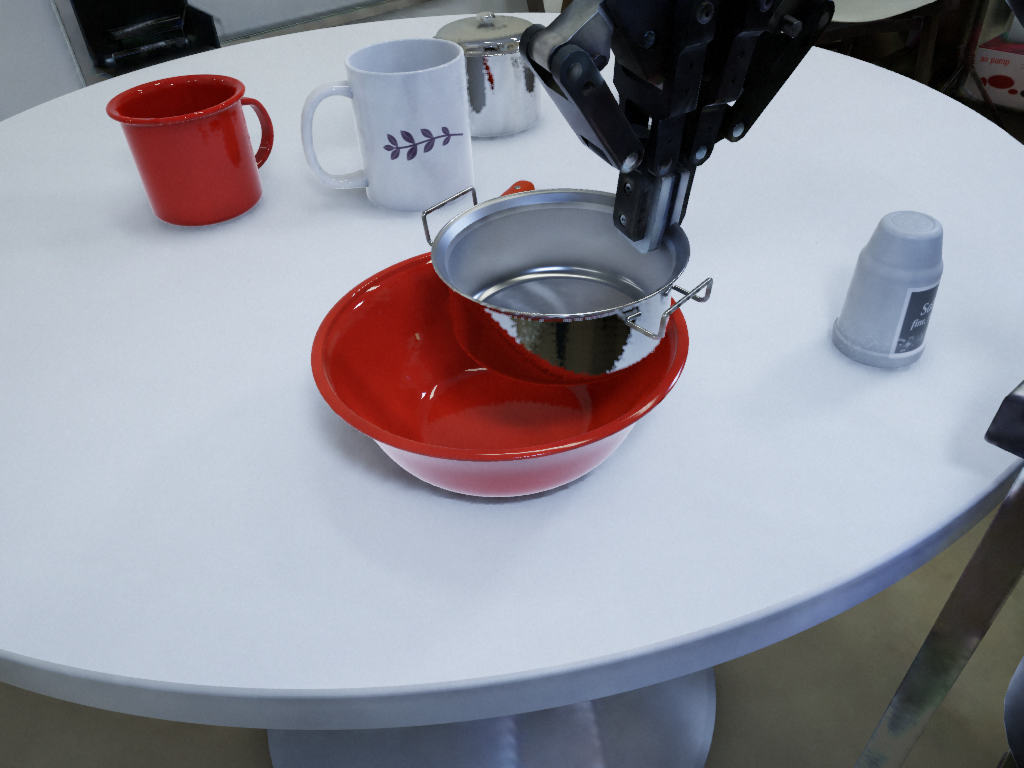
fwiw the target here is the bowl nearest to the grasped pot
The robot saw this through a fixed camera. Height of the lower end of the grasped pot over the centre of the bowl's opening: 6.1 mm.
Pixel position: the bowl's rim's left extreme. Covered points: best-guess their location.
(324, 336)

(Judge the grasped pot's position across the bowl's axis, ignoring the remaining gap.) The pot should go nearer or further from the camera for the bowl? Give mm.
Further, 8.8 mm.

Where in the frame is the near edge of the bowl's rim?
(497, 450)

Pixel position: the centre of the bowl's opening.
(498, 329)

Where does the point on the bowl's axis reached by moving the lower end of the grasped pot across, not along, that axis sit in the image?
(497, 317)

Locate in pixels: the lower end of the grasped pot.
(559, 326)

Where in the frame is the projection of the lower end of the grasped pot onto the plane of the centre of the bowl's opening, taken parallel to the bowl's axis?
(559, 338)

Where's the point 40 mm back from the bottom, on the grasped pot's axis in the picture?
(559, 242)

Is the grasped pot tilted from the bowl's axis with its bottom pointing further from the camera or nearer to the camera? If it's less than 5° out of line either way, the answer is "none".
none

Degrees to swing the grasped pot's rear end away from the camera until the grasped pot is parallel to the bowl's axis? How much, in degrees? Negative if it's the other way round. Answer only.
-0.2

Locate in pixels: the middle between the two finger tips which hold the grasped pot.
(643, 239)

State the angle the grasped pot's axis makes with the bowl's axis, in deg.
0.3°
